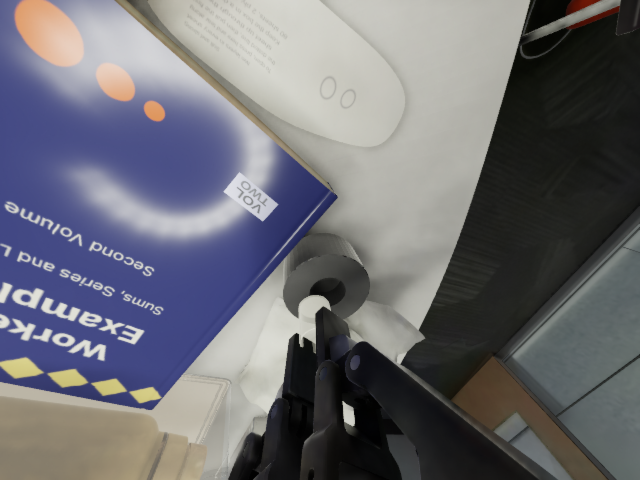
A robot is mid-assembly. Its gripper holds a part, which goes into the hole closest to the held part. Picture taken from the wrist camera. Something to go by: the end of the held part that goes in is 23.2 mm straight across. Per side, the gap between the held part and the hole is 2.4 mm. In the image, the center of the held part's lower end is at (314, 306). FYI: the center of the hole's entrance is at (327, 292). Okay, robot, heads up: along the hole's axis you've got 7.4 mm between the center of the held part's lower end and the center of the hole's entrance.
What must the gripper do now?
Shift the part 12.1 mm to the right and 3.1 mm toward the viewer. Then slide it straight in.
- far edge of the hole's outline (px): (330, 306)
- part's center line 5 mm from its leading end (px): (314, 311)
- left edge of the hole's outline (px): (309, 296)
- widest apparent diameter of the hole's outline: 37 px
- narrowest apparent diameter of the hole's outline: 28 px
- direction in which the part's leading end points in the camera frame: [-0.12, -0.45, 0.89]
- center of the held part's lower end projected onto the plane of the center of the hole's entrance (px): (312, 299)
